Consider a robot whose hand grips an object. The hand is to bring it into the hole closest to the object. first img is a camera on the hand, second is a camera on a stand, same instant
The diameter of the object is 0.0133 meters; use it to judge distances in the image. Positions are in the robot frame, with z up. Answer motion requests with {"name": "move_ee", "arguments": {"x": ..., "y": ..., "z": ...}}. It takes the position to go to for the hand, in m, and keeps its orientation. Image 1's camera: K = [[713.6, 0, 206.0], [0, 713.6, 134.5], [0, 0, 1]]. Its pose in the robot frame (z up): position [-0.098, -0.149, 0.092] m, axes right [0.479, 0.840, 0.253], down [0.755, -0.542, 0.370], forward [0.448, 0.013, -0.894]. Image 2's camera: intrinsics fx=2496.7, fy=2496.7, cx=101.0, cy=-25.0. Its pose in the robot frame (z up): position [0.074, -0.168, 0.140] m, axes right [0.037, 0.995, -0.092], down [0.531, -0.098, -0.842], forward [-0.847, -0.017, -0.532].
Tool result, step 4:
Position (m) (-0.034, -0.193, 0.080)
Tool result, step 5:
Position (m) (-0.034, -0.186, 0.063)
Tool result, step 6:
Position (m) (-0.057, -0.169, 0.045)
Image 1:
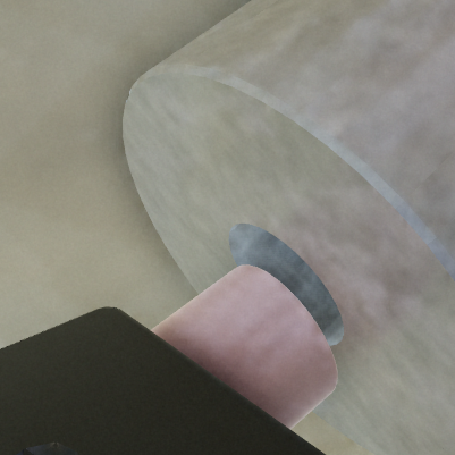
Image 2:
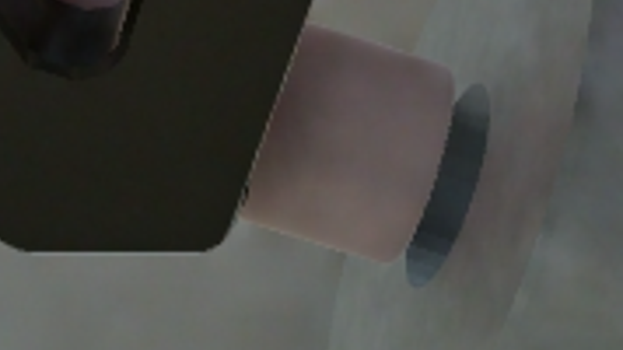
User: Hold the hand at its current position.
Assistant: {"name": "move_ee", "arguments": {"x": -0.057, "y": -0.169, "z": 0.045}}
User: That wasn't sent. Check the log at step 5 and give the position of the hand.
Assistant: (-0.034, -0.186, 0.063)
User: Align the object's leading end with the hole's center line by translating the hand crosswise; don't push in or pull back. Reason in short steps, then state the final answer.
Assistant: Now at (-0.057, -0.169, 0.045)
Move by (-0.002, -0.001, -0.002)
x: -0.057 - 0.002 = -0.059
y: -0.169 - 0.001 = -0.170
z: 0.045 - 0.002 = 0.043
Answer: {"name": "move_ee", "arguments": {"x": -0.059, "y": -0.170, "z": 0.043}}
